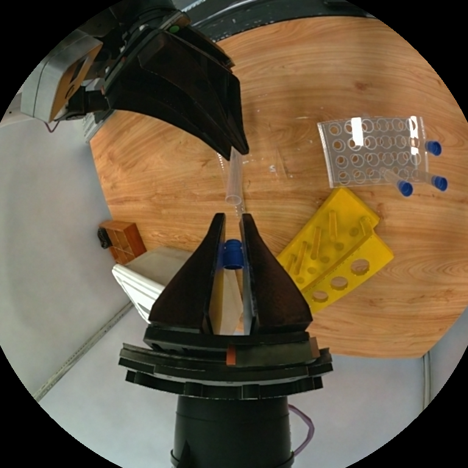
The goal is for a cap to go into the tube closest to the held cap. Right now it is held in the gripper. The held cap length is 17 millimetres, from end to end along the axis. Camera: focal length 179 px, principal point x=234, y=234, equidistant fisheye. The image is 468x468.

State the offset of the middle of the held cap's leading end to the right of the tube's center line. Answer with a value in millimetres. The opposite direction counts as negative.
1.9
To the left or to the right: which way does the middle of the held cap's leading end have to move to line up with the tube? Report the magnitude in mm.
1.9 mm left
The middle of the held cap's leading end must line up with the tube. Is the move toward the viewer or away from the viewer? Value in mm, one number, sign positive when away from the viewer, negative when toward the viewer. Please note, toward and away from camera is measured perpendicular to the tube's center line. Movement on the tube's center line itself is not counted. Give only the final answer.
4.5
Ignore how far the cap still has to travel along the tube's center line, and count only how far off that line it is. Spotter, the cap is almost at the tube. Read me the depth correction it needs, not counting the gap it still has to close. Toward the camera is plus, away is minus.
-4.5 mm
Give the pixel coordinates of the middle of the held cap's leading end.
x=233, y=241
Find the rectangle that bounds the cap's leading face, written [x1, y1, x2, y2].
[224, 238, 241, 244]
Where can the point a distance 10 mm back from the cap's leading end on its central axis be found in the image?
x=233, y=256
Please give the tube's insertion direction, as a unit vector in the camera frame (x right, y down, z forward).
[0.06, -0.90, 0.43]
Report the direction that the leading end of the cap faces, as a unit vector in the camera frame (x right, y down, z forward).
[-0.01, -0.91, 0.42]
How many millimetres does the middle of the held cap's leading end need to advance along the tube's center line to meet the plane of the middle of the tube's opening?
35.2 mm
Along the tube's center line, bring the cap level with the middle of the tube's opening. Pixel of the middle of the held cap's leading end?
x=236, y=197
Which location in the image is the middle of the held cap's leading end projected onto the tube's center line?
x=230, y=244
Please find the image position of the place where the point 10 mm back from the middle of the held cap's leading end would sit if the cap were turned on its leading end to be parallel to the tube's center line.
x=232, y=256
